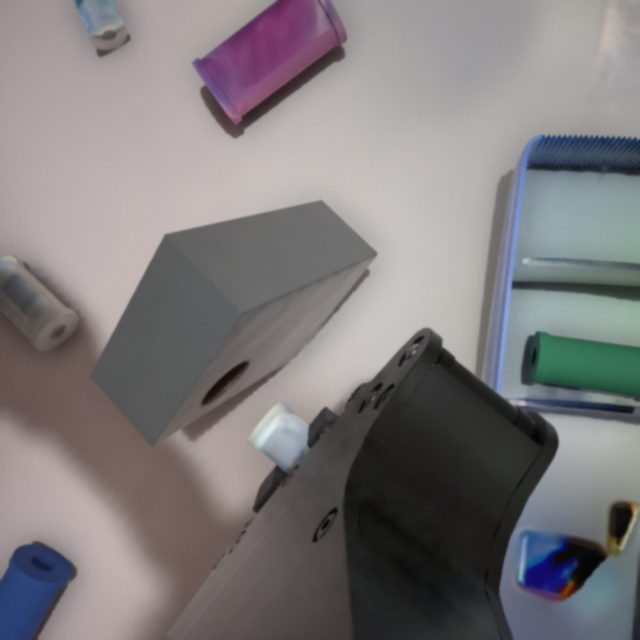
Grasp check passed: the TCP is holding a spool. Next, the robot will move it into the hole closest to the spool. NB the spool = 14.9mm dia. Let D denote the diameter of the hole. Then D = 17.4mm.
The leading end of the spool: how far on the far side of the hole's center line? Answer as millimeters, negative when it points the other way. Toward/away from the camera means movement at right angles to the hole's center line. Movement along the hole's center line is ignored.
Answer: 1.5

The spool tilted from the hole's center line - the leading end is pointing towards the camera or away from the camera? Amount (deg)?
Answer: 0°

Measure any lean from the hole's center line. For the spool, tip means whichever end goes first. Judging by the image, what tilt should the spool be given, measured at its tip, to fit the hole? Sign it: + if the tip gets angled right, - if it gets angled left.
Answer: 6°

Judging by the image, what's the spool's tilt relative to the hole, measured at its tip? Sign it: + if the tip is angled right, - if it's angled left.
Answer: -6°

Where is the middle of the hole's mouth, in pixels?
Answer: (225, 383)

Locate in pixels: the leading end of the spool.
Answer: (265, 421)

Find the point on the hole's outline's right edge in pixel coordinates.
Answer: (248, 361)

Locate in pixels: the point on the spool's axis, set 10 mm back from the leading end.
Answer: (292, 444)

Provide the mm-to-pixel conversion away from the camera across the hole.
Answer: 0.7

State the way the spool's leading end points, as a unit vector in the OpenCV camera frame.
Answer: [-0.77, -0.61, 0.16]

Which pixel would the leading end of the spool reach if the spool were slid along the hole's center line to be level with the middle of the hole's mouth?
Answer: (228, 382)

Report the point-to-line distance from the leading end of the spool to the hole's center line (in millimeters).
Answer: 1.7 mm
